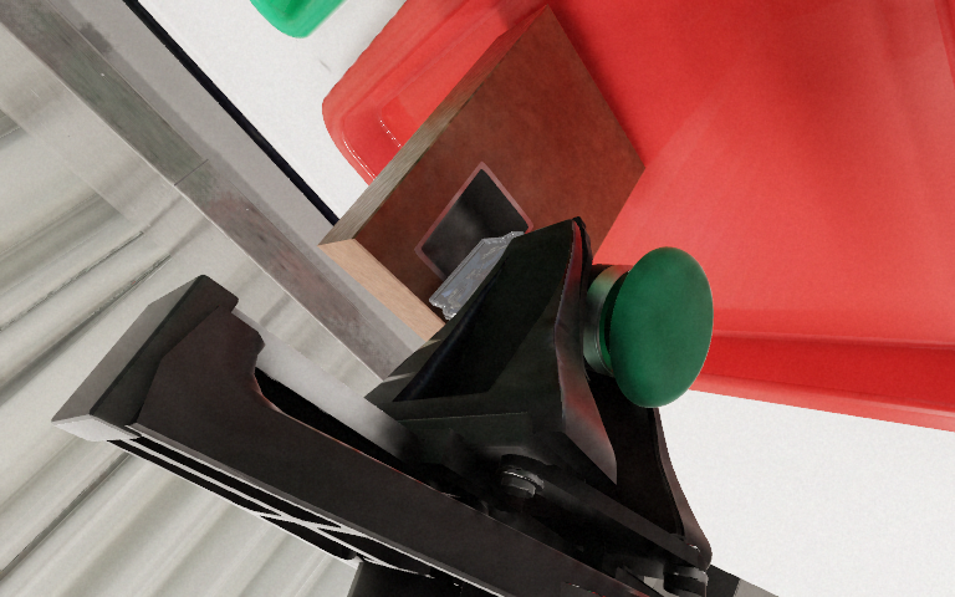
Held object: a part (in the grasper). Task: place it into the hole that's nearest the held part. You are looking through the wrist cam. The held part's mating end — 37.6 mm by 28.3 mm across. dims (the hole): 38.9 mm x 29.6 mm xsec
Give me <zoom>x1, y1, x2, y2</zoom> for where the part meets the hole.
<zoom>230, 80, 670, 520</zoom>
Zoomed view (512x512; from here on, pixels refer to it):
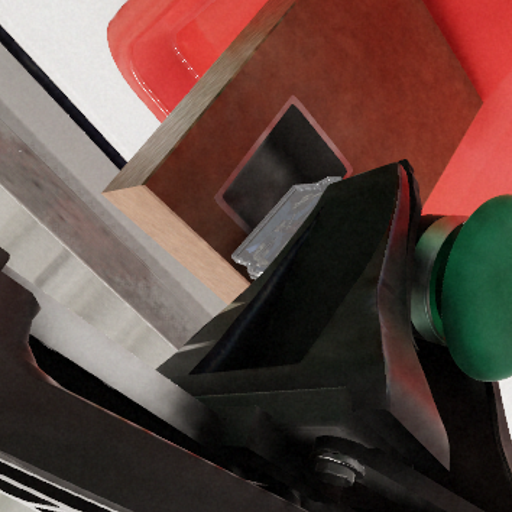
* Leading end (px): (288, 253)
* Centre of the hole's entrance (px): (289, 182)
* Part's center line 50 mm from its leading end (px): (421, 274)
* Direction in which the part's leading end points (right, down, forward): [-0.60, -0.10, 0.79]
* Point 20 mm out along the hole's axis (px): (333, 176)
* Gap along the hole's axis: 1.6 mm
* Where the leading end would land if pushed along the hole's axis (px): (285, 253)
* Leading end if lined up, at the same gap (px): (292, 182)

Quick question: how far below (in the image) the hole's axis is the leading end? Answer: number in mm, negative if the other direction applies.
21.1

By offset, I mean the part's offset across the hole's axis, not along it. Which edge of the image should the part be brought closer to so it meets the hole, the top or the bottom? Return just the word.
top

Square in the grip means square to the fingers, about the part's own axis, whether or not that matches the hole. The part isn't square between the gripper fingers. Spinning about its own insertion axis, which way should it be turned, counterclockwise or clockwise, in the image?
counterclockwise

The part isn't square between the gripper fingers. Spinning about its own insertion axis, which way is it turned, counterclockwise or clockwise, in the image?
clockwise

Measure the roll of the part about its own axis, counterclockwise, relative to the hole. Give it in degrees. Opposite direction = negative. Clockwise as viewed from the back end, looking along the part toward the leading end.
-5

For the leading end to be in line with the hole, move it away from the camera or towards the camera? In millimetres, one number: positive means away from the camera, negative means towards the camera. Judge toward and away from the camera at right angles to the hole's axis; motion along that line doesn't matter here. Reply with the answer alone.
2.8

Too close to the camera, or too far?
Too close.

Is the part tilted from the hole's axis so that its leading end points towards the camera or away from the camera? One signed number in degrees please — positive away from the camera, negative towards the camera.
-1

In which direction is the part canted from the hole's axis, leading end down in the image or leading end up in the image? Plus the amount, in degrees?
Up, 4 degrees

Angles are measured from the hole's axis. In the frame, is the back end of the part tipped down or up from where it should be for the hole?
down
